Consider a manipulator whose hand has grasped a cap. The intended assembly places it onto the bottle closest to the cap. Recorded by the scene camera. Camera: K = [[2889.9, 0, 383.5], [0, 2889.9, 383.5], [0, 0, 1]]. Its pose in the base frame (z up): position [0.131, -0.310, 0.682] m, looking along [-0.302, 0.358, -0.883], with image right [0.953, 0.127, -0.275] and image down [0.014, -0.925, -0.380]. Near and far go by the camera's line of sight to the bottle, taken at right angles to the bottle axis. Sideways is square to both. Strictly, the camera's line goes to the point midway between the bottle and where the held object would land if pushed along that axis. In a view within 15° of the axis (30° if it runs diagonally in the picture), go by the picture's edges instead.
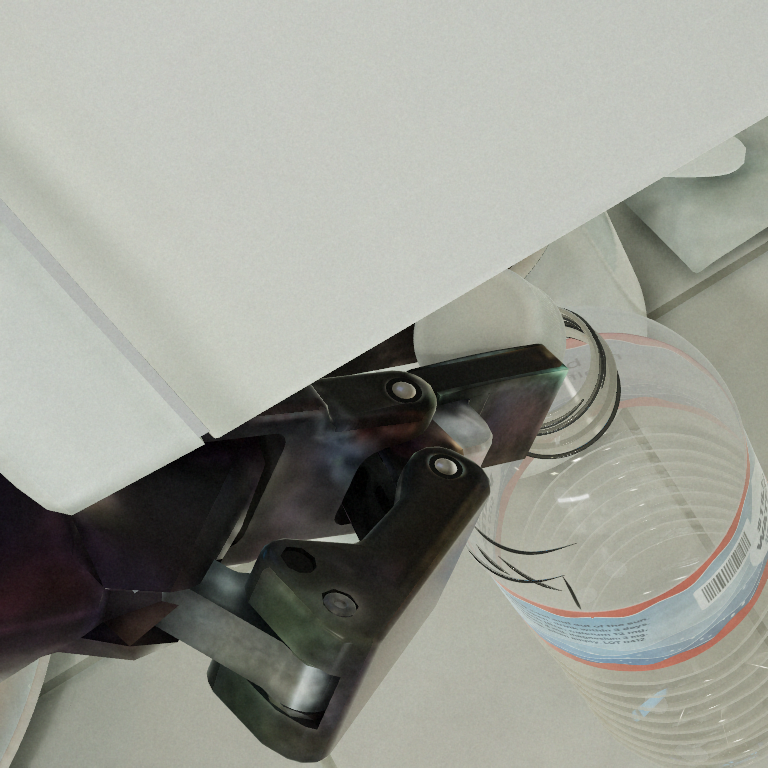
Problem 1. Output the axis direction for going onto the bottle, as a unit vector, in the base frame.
[0.00, 0.00, -1.00]
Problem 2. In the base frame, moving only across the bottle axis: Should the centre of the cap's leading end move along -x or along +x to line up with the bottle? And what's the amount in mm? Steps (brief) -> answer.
Move right ≈ 3.8 mm, along [0.82, 0.57, 0.00]
Move to the far side ≈ -0.1 mm, along [-0.57, 0.82, 0.00]
x: 3.8 × 0.82 + -0.1 × -0.57 = 3.2 mm
Answer: +x, 3.2 mm
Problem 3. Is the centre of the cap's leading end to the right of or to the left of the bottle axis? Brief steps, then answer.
Leading end at (501, 348), bottle at (533, 361)
Gap along the axis ≈ 11.1 mm
Pushed straight on, it lands at (515, 371)
Its miss has a component of 20.2 px left
Scale that way ≈ 5.33 px/mm
Offset = 20.2 / 5.33 = 3.8 mm
Answer: Left
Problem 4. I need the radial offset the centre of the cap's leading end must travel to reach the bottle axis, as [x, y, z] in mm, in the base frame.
[3.2, 2.1, 0.0]
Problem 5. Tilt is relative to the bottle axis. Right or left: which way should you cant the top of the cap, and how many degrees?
Right, 11 degrees
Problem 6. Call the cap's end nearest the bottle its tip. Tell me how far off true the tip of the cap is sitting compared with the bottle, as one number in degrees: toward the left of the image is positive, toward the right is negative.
-11°
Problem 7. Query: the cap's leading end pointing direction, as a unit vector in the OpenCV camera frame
[0.42, 0.27, 0.87]
